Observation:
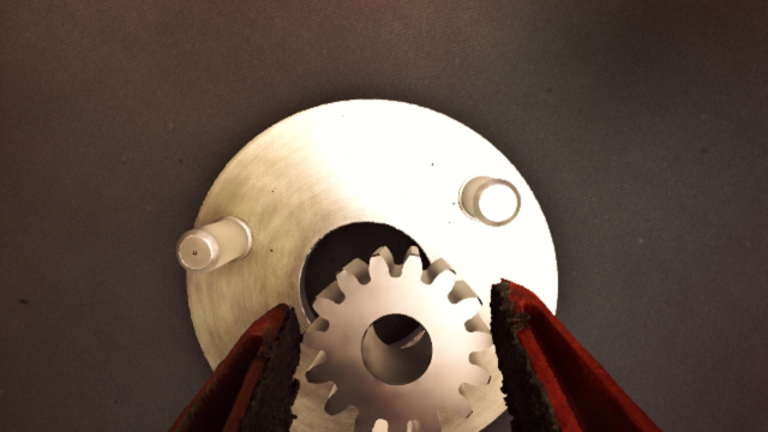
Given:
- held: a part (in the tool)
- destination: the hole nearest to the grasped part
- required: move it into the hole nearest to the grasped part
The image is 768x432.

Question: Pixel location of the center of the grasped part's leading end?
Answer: x=399, y=320
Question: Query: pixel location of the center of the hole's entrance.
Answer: x=367, y=290
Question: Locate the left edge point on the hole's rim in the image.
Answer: x=300, y=275
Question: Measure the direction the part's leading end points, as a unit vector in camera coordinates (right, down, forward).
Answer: [0.06, 0.00, 1.00]
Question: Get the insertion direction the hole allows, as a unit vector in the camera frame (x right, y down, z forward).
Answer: [0.06, -0.12, 0.99]
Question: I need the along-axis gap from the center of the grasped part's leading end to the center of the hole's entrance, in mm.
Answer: 36.3 mm
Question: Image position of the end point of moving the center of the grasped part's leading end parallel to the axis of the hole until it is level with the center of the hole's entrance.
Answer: x=402, y=284
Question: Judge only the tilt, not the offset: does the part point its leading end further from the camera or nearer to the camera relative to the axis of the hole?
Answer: Further
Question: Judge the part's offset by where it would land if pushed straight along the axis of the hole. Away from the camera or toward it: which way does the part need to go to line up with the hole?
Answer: away
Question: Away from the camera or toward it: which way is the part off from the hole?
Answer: toward
